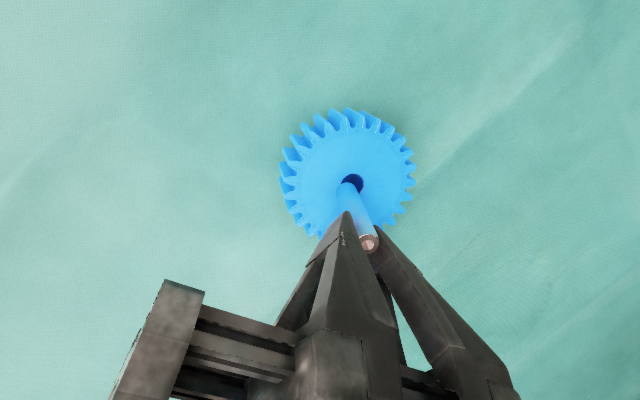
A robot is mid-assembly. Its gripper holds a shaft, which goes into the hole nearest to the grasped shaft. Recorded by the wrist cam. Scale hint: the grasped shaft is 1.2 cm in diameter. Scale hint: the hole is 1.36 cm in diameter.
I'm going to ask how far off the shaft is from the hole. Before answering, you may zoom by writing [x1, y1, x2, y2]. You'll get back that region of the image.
[300, 160, 400, 260]
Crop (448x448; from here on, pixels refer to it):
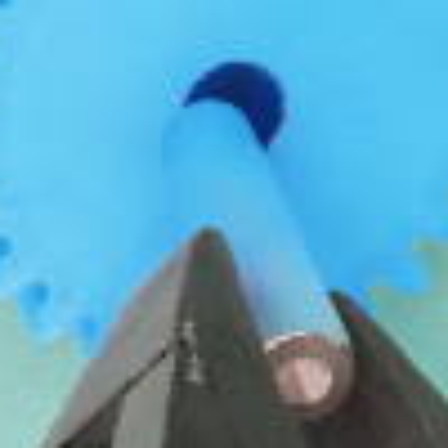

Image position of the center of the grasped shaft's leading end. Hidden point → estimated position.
(204,140)

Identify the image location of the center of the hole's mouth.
(235,114)

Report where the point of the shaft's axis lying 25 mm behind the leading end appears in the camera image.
(247,246)

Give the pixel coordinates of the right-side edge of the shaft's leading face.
(251,139)

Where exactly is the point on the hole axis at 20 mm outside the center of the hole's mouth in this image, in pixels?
(283,171)

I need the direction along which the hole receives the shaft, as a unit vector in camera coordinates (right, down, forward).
[-0.21, -0.38, 0.90]

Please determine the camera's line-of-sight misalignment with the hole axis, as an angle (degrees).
27°

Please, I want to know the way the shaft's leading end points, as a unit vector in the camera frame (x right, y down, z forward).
[-0.13, -0.50, 0.86]

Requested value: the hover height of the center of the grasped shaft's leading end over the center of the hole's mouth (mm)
6.2 mm

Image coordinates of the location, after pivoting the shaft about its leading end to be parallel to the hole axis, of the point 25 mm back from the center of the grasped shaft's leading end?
(265,220)

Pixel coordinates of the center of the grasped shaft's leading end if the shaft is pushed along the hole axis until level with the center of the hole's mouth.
(191,123)

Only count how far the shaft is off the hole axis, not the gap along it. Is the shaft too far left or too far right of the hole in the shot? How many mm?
Left, 5.9 mm

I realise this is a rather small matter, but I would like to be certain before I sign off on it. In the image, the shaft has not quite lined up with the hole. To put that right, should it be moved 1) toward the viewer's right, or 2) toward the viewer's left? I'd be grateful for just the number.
1

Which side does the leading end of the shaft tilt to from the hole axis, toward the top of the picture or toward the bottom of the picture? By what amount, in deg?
up, 7°

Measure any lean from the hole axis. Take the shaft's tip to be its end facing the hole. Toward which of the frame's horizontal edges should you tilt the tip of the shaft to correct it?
Toward the bottom edge

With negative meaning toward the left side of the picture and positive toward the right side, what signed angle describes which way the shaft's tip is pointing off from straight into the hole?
+4°

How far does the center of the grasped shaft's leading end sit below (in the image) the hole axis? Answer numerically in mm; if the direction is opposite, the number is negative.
0.9

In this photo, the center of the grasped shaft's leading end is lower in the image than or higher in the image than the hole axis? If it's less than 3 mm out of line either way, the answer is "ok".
ok

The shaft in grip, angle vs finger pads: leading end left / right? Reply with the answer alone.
left
